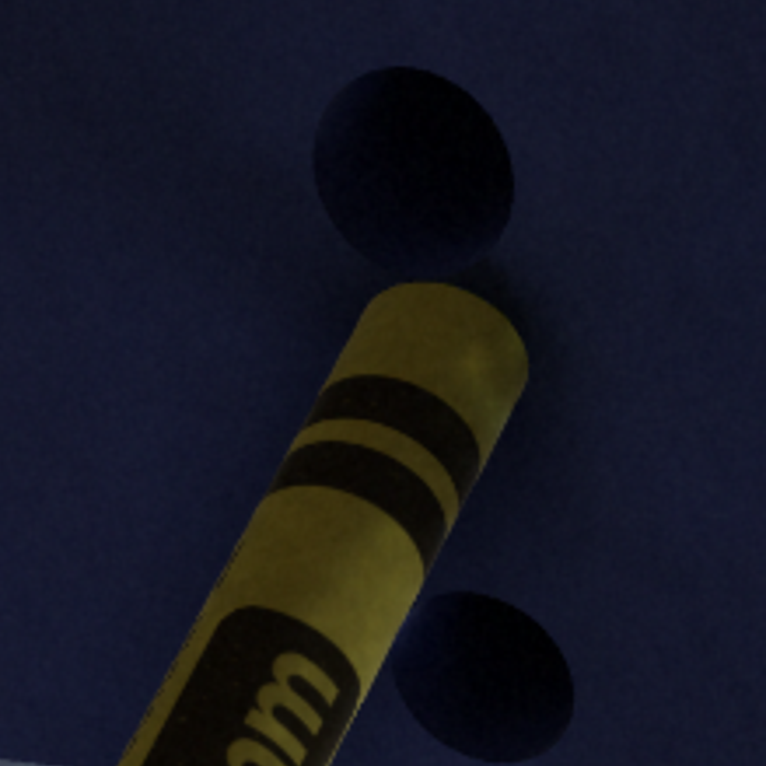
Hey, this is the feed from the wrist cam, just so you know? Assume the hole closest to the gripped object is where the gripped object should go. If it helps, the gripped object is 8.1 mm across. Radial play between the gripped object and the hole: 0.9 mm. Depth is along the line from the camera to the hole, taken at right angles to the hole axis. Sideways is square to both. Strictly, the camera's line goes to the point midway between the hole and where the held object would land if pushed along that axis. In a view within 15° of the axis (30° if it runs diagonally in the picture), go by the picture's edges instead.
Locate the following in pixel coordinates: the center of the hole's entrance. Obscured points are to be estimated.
[411, 174]
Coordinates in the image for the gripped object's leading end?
[446, 344]
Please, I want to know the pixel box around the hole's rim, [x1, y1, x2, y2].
[313, 66, 513, 278]
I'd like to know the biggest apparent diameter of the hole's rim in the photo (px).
221
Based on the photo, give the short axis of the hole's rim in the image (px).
189
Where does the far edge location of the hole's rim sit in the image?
[347, 241]
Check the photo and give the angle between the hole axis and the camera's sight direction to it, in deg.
36.8
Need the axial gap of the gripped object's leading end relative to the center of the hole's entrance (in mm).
1.6
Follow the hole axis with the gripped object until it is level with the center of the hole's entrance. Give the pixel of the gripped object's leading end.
[462, 327]
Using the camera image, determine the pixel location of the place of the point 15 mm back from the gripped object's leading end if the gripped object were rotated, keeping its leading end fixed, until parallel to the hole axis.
[288, 508]
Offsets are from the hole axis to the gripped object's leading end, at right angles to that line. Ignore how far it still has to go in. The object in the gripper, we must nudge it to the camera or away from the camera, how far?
To the camera, 3.6 mm.
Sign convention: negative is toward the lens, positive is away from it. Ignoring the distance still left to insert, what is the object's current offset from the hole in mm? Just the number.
3.6
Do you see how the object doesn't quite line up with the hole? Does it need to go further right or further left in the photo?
It needs to go further left.
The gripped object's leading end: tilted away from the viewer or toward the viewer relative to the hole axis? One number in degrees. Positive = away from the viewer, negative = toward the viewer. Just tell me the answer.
-9.9
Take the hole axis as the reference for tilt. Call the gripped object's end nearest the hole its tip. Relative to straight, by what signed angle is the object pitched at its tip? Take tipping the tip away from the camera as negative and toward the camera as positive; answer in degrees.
+9.9°
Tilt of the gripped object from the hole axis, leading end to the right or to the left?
left
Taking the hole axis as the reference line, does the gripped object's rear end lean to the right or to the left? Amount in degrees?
13.4° right
